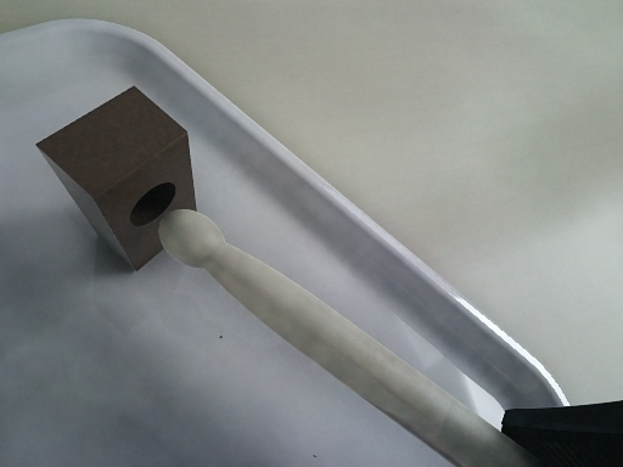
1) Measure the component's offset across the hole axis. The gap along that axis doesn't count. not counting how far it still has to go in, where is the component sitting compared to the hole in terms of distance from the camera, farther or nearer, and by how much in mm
farther, 2 mm
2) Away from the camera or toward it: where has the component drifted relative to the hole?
Away from it
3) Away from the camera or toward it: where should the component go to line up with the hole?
Toward it
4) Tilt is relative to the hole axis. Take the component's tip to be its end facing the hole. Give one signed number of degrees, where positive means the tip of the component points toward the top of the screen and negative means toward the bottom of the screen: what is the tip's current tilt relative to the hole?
-6
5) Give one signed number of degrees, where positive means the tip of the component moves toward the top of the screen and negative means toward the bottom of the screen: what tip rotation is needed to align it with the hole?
6
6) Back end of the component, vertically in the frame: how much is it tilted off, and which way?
6°, up
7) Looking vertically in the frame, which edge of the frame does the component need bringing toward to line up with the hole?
The top edge
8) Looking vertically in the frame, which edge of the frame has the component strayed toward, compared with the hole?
The bottom edge
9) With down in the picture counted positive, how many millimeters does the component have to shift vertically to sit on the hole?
-1 mm
